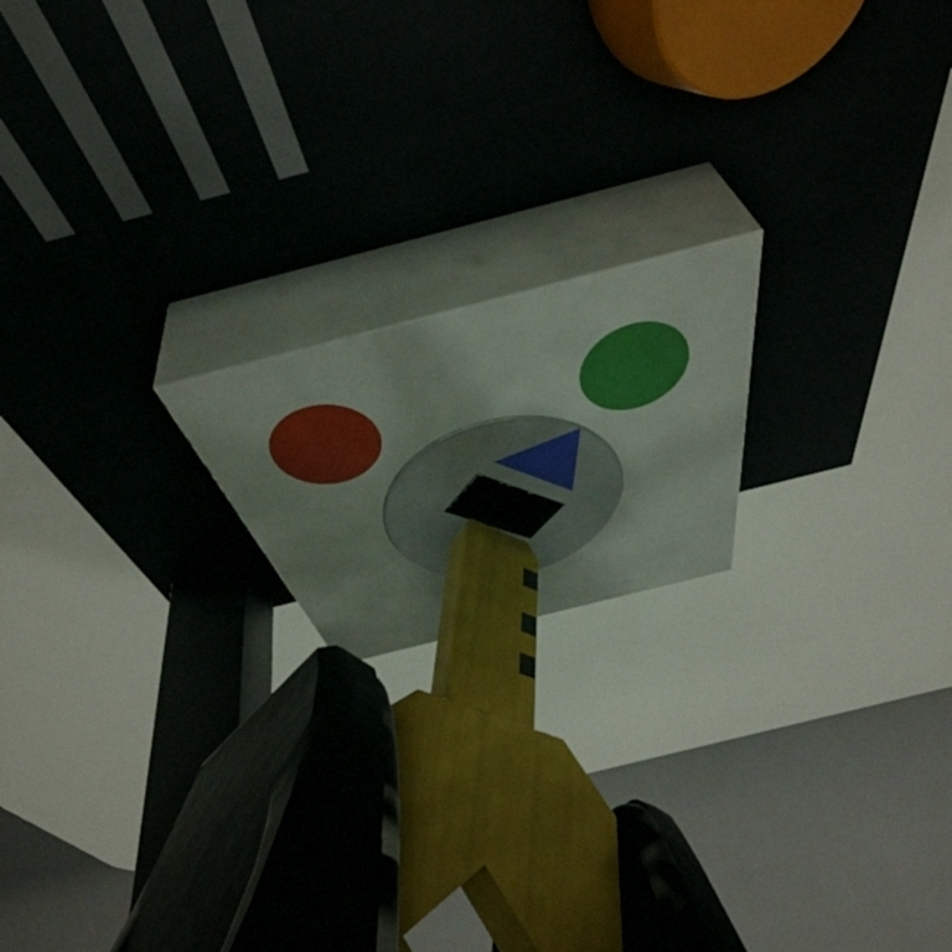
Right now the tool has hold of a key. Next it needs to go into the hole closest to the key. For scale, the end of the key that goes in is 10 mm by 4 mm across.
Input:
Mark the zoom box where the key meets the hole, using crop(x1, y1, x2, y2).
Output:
crop(380, 470, 820, 910)
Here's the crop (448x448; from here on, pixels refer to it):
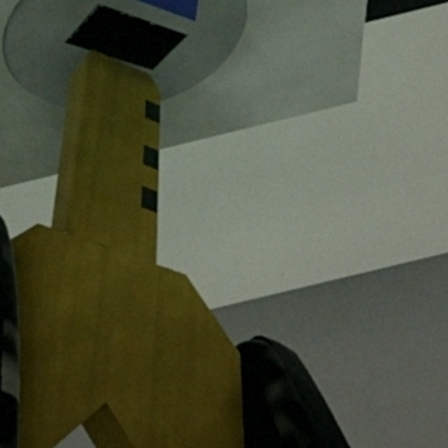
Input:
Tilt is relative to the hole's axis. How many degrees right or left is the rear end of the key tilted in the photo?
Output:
13° left.
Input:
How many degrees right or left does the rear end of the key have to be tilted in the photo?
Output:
13° right.
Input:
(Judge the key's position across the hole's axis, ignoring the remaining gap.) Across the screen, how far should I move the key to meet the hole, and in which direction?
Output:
1.8 mm to the right
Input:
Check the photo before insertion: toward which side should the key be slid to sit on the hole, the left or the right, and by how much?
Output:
The right, 1.8 mm
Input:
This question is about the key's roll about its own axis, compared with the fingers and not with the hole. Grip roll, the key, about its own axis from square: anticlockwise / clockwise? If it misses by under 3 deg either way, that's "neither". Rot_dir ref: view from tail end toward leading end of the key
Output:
Anticlockwise
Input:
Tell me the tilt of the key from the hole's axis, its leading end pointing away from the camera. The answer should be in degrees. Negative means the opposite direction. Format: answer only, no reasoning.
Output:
4
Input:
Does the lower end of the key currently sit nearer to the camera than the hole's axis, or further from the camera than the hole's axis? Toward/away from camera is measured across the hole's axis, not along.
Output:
Nearer
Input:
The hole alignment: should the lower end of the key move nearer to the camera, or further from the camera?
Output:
Further
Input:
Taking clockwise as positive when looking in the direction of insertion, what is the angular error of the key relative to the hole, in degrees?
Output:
-5°
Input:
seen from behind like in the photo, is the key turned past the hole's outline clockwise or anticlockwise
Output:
anticlockwise
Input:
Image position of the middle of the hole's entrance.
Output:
(126, 38)
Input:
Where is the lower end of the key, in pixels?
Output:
(117, 65)
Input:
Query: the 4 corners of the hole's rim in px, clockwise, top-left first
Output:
(100, 8), (180, 36), (151, 65), (71, 40)
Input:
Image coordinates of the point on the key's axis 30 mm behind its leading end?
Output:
(98, 320)
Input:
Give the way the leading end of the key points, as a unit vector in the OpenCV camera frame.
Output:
[0.08, -0.71, 0.70]
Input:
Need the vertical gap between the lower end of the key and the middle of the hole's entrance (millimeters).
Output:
4.4 mm
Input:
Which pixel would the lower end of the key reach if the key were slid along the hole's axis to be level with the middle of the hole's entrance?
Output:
(111, 37)
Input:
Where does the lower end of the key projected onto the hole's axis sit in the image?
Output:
(133, 66)
